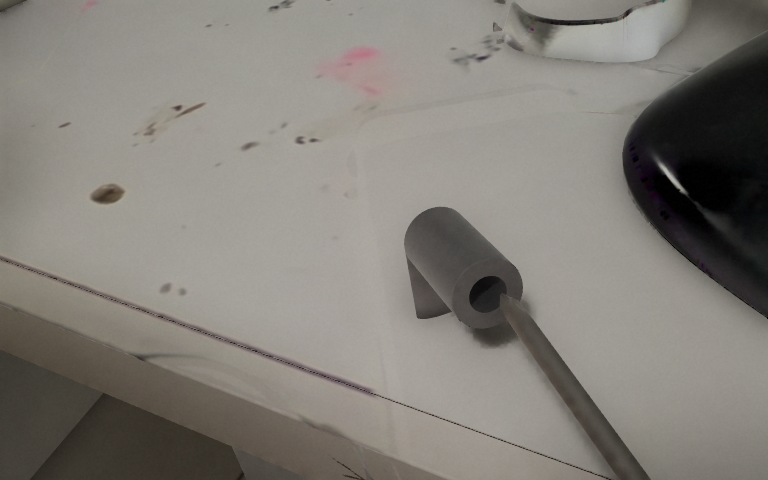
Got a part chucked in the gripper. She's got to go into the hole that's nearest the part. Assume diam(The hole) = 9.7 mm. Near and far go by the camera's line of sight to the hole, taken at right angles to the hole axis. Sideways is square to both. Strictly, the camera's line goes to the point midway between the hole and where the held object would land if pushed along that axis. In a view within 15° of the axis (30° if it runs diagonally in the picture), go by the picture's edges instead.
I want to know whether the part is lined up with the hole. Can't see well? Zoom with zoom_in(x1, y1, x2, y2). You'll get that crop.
zoom_in(410, 200, 590, 380)
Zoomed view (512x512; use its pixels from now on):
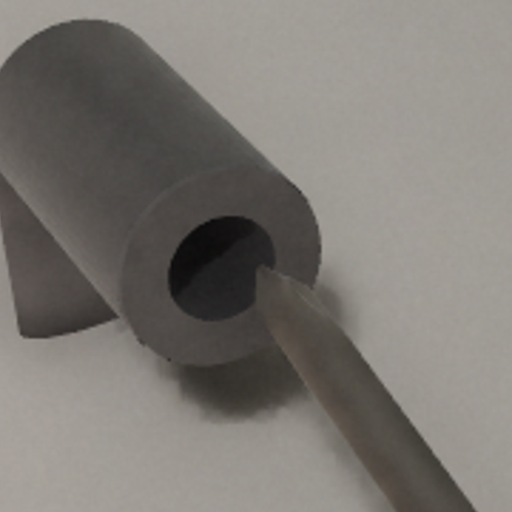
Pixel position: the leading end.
[260, 267]
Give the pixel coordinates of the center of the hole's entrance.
[221, 268]
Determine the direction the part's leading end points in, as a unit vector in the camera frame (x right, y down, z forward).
[-0.35, -0.57, 0.74]
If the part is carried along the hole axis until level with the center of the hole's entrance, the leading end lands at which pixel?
[232, 238]
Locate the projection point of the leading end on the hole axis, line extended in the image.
[249, 298]
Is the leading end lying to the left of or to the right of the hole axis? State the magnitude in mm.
2.4 mm right
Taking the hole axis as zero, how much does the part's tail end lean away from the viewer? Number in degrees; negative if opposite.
13
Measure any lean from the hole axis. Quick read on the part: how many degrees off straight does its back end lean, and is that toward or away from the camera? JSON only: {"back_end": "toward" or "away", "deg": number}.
{"back_end": "away", "deg": 13}
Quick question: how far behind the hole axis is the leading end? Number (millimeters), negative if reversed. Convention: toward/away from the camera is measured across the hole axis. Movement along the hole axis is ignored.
-1.5
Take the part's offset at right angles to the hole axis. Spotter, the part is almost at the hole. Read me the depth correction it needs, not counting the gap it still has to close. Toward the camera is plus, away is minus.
-1.5 mm
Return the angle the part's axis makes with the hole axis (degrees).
14
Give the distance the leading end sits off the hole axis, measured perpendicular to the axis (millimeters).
2.8
